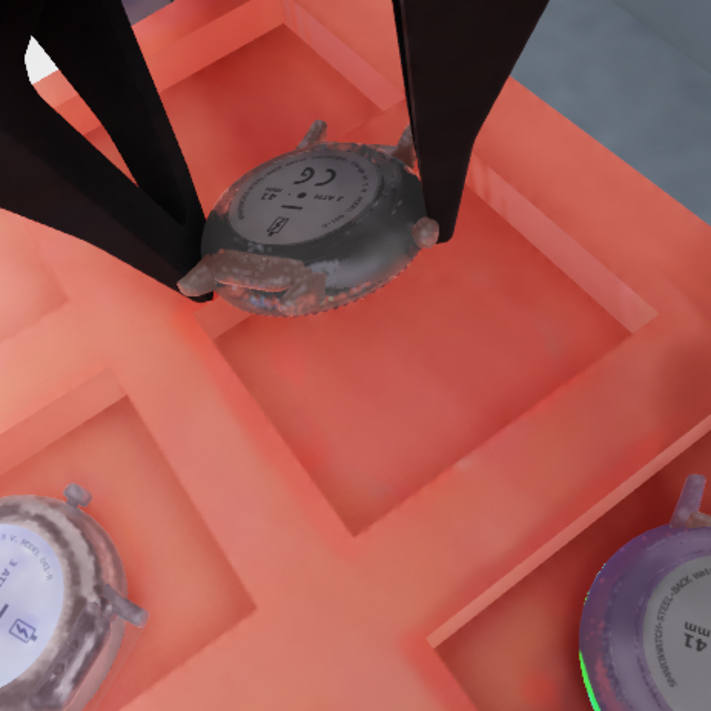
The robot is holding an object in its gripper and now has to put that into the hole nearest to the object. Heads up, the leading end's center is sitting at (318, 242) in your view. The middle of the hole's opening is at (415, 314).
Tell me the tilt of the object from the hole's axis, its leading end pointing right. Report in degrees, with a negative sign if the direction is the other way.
7

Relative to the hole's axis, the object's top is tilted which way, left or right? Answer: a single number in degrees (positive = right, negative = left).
-7

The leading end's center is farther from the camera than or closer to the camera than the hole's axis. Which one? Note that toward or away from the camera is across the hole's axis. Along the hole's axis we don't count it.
farther

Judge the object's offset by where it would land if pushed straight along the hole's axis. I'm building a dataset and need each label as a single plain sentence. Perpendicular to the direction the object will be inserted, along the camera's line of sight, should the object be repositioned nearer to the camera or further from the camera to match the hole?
It should be repositioned nearer to the camera.

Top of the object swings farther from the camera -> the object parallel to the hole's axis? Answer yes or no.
no

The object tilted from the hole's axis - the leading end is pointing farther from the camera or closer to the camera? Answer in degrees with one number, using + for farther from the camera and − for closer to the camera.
-15

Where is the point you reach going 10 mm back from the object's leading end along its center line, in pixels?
(303, 199)

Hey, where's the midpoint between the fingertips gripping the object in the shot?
(320, 249)

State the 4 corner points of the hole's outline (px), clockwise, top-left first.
(188, 314), (461, 143), (662, 314), (353, 540)

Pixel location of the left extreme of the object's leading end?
(209, 269)

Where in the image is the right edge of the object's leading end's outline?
(431, 214)

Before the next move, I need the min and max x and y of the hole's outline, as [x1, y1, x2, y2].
[188, 143, 662, 540]

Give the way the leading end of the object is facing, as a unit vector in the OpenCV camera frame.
[0.26, 0.71, 0.66]

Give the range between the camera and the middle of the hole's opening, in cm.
15.6 cm

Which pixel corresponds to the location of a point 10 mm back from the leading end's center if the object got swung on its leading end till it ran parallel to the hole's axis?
(311, 207)

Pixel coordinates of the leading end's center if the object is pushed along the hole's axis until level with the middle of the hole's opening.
(325, 274)
